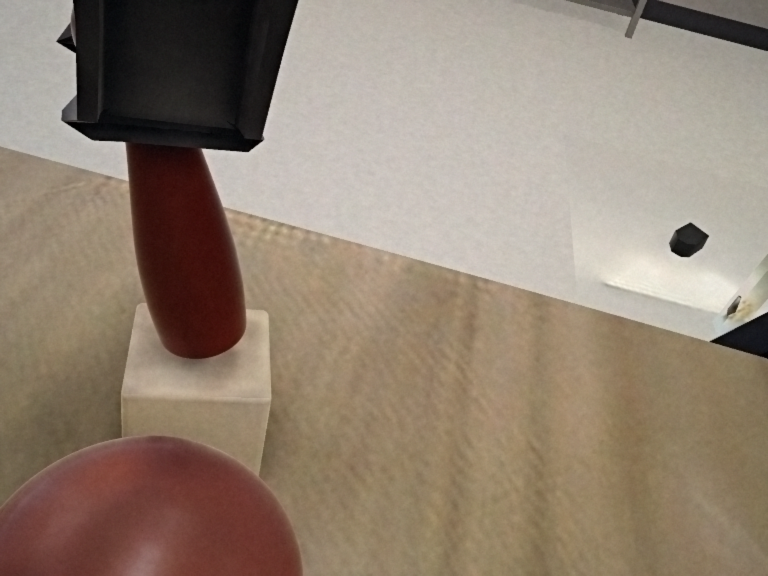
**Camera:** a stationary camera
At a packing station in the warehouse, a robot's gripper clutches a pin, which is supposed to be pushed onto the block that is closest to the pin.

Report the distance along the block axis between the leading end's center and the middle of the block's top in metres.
0.0049 m
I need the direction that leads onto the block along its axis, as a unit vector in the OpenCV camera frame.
[-0.20, 0.78, 0.59]
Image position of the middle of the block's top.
(201, 346)
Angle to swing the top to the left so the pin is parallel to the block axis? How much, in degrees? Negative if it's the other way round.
-12
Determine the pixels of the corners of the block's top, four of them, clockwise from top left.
(136, 299), (269, 307), (272, 397), (120, 392)
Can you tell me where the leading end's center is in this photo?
(203, 330)
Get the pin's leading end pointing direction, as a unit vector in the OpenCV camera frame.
[0.00, 0.76, 0.65]
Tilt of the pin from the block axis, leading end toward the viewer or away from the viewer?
away
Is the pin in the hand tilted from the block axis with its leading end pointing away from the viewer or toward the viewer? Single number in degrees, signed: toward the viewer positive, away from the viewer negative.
-2
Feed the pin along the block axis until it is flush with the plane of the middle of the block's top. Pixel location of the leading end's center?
(202, 347)
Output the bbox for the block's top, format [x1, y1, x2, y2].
[120, 299, 272, 397]
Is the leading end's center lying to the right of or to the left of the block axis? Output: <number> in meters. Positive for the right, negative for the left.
0.0003
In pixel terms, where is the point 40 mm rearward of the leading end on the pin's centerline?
(166, 163)
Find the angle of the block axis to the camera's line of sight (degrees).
47 degrees
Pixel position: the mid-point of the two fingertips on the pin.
(142, 100)
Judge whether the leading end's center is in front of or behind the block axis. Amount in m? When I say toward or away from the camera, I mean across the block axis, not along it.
in front, 0.0004 m
